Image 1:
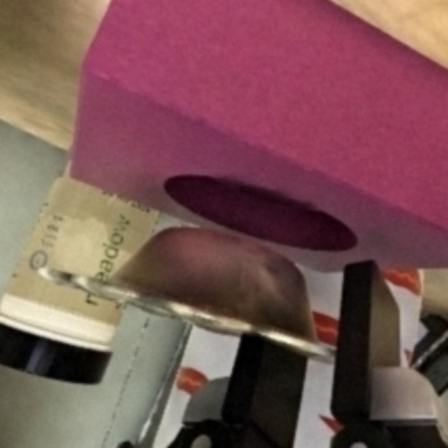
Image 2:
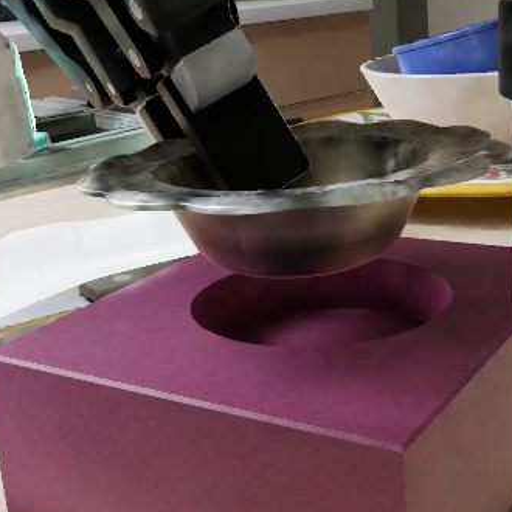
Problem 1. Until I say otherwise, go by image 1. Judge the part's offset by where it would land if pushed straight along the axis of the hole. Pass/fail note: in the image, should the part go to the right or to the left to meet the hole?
To the right
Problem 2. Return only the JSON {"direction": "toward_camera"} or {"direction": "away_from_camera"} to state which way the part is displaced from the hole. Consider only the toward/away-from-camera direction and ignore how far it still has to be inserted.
{"direction": "toward_camera"}
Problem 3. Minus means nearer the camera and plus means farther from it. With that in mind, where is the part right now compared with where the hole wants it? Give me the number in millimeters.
-2.7 mm
